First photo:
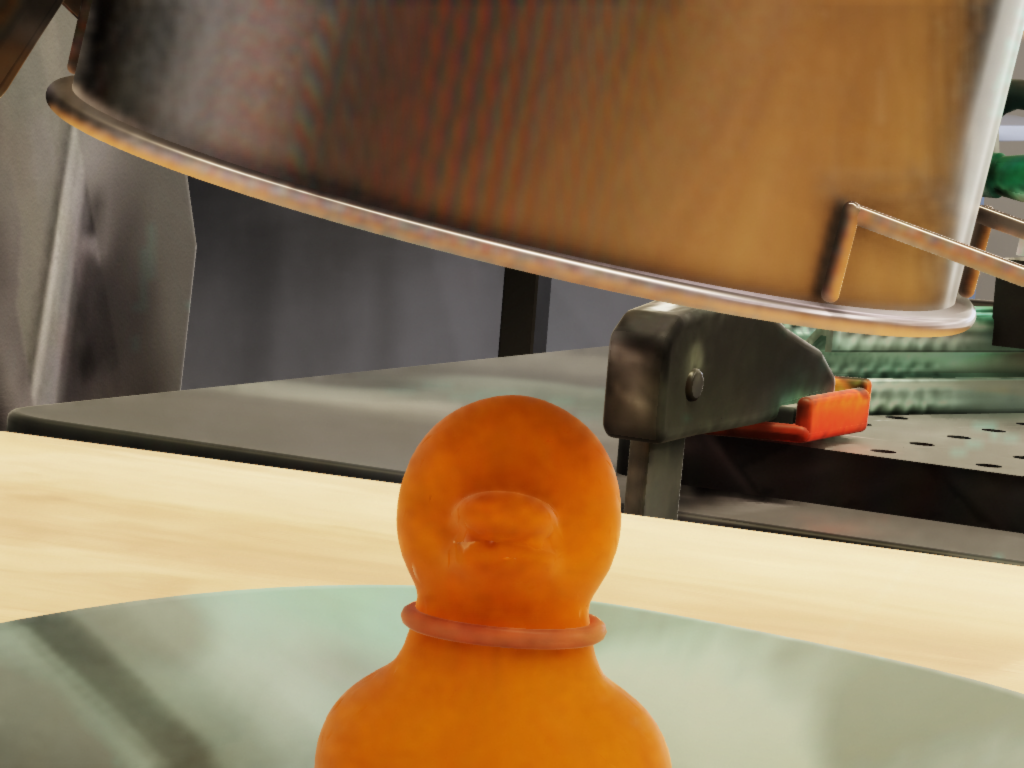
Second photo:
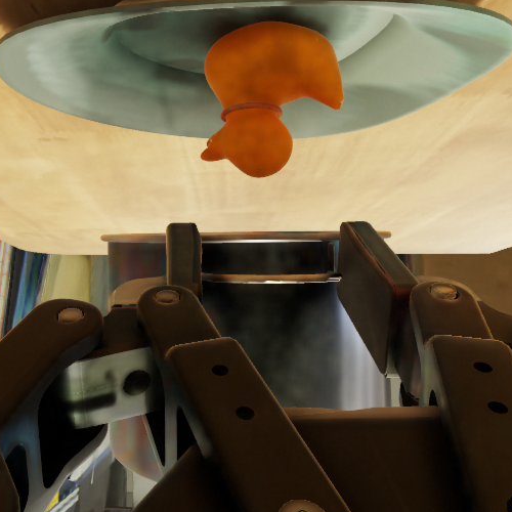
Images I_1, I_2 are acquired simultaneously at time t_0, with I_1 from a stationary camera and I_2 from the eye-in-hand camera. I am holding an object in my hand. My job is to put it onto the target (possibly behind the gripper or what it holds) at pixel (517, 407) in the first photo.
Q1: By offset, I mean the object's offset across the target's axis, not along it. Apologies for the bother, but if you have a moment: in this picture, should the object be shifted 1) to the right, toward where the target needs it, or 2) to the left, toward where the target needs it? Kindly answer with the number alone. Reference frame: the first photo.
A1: 1

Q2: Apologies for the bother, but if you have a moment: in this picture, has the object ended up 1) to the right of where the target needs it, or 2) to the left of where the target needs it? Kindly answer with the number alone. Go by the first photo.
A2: 2

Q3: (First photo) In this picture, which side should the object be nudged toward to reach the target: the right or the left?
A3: It should be nudged toward the right.

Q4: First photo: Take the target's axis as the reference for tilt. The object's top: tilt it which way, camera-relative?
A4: Away from the camera.

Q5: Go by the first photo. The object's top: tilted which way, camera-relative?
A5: Toward the camera.

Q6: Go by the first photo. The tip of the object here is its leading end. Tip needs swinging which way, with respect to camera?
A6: Toward the camera.

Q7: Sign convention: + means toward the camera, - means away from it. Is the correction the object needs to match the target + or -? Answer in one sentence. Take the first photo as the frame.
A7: The correction is -.

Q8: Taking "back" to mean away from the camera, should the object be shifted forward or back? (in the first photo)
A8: back

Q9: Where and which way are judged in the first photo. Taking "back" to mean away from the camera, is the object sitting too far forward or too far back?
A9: too far forward

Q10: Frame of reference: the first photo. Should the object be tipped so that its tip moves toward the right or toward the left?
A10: Its tip should move toward the right.

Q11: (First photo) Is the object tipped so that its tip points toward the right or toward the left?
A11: Its tip points toward the left.
